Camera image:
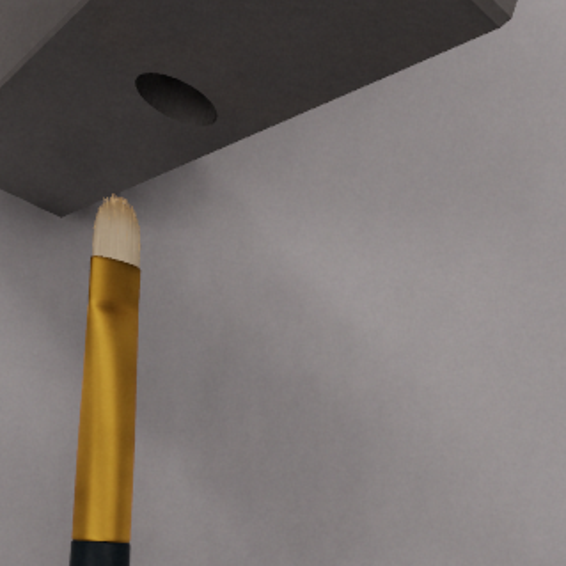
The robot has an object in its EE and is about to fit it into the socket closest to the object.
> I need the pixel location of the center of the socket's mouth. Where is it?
[176, 100]
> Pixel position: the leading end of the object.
[120, 194]
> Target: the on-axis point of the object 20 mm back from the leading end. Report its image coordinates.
[111, 359]
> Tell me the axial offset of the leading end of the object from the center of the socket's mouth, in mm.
13.1
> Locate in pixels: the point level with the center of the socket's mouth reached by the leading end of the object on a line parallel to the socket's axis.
[149, 84]
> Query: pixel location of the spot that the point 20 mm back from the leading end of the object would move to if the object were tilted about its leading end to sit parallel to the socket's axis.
[78, 356]
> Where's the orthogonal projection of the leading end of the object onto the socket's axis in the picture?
[148, 208]
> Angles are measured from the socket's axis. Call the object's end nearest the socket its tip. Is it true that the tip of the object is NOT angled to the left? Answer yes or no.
no
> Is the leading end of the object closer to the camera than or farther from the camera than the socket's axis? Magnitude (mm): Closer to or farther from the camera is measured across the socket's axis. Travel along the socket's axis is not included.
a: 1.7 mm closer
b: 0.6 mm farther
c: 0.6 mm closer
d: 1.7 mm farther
a
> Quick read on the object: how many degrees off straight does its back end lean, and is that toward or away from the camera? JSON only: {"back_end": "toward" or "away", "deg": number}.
{"back_end": "toward", "deg": 5}
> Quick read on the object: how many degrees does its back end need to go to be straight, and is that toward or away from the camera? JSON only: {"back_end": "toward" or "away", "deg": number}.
{"back_end": "away", "deg": 5}
